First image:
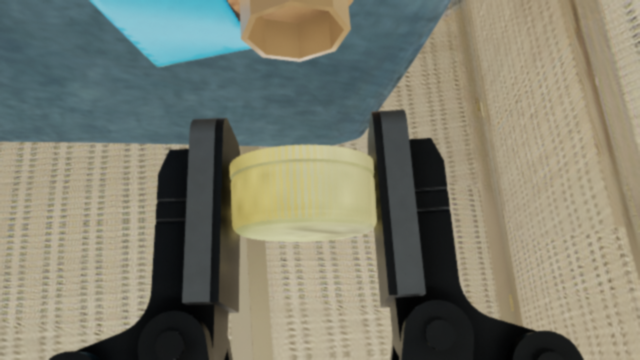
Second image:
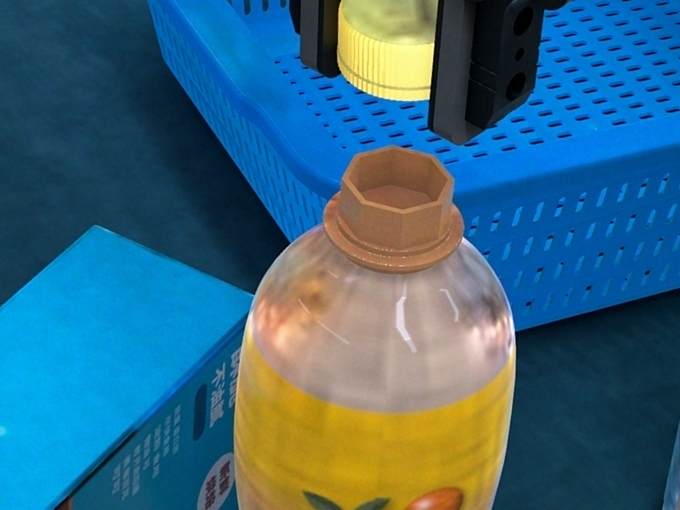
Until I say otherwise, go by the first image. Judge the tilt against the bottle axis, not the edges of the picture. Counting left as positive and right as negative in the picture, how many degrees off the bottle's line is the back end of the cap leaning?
2°
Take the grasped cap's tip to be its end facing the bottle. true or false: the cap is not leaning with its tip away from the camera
true
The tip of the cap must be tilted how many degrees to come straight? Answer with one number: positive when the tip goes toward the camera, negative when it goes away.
-4°
